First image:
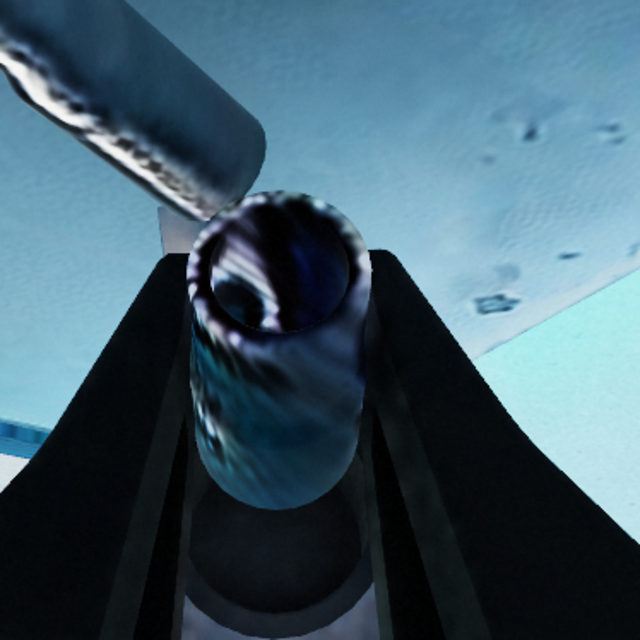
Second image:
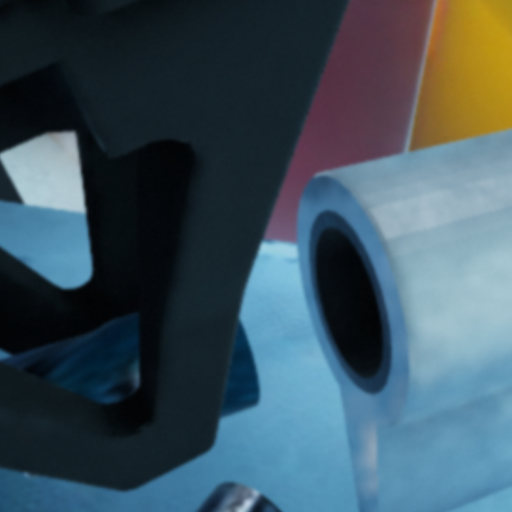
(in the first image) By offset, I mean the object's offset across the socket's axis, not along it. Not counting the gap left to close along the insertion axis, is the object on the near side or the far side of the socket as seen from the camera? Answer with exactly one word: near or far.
far
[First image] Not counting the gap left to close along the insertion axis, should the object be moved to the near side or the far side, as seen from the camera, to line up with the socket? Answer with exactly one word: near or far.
near
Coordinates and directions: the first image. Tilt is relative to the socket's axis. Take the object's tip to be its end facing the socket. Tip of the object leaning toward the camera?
Yes
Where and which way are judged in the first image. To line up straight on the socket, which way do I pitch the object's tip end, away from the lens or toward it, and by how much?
Away from the lens, 2°
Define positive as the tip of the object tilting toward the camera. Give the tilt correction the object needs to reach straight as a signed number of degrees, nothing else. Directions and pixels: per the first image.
-2
